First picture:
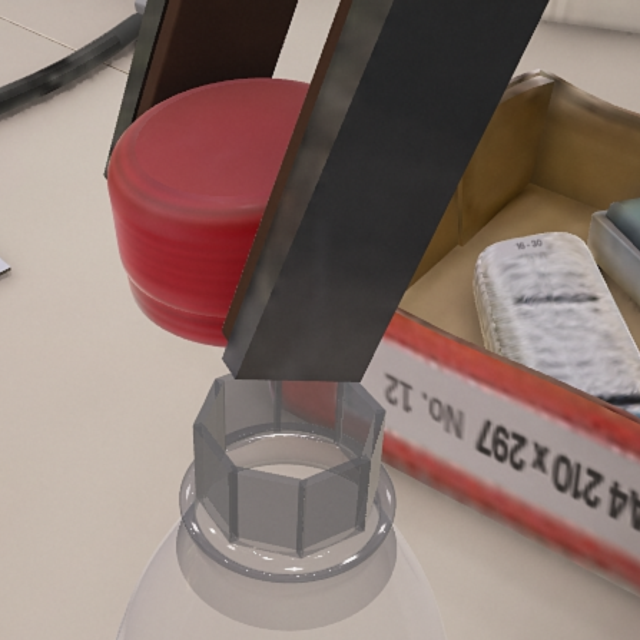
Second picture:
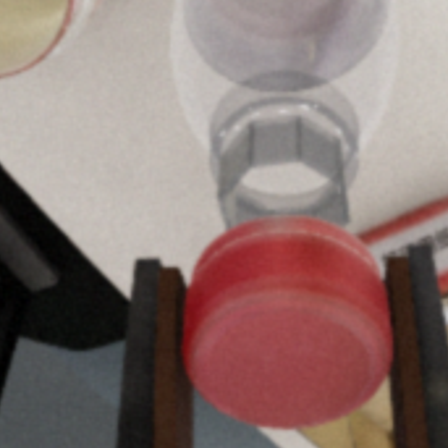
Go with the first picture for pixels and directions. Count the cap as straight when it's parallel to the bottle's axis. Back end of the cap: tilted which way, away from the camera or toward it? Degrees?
Toward the camera, 2°

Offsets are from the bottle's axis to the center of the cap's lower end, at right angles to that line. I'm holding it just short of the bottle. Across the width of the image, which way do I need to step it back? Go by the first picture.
To the right.

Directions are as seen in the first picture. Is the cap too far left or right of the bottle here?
left

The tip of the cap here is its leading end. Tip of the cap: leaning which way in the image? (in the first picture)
Right

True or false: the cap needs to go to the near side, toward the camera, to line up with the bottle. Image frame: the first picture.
False

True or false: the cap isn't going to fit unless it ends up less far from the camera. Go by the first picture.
False
